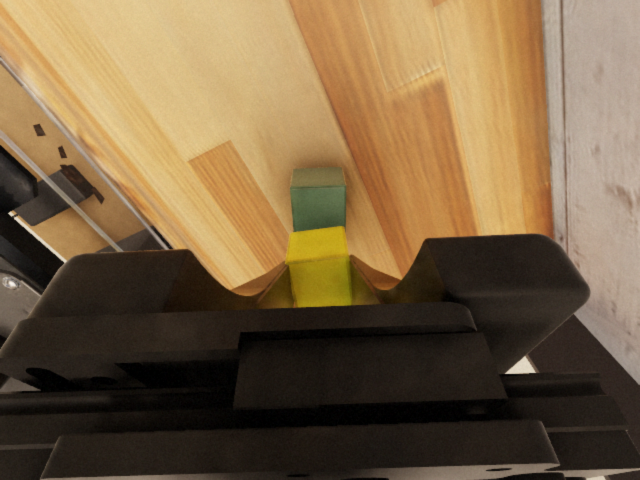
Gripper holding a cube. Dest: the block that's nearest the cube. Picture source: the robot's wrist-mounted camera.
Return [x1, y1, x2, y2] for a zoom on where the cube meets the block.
[200, 140, 400, 340]
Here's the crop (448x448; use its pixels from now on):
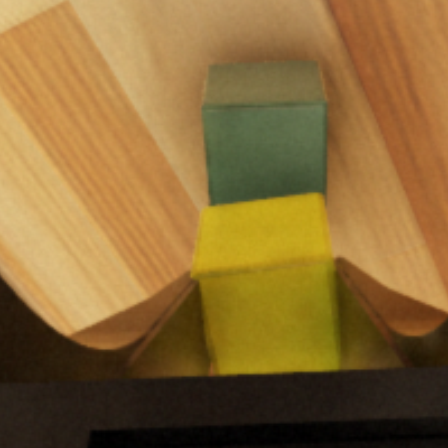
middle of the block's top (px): (268, 213)
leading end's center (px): (270, 252)
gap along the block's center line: 14.8 mm
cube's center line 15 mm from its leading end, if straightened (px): (271, 291)
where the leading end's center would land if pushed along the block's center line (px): (269, 218)
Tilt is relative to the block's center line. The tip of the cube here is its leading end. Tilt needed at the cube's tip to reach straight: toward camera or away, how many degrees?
Toward, 4°
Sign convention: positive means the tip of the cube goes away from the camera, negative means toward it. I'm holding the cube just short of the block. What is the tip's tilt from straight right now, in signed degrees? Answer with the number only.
4
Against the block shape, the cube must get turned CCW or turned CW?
CW
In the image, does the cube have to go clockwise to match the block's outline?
Yes.
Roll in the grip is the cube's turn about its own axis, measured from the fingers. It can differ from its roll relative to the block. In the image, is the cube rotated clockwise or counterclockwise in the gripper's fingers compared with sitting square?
counterclockwise
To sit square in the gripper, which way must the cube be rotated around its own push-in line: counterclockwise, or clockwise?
It must be rotated clockwise, by 5 degrees.
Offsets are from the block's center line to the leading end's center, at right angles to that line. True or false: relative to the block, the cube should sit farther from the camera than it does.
False
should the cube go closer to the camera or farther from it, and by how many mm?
closer to the camera, 1.6 mm
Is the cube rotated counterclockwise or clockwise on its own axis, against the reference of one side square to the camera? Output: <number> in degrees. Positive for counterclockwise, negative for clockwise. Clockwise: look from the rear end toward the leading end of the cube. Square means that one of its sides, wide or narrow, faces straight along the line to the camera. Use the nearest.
7
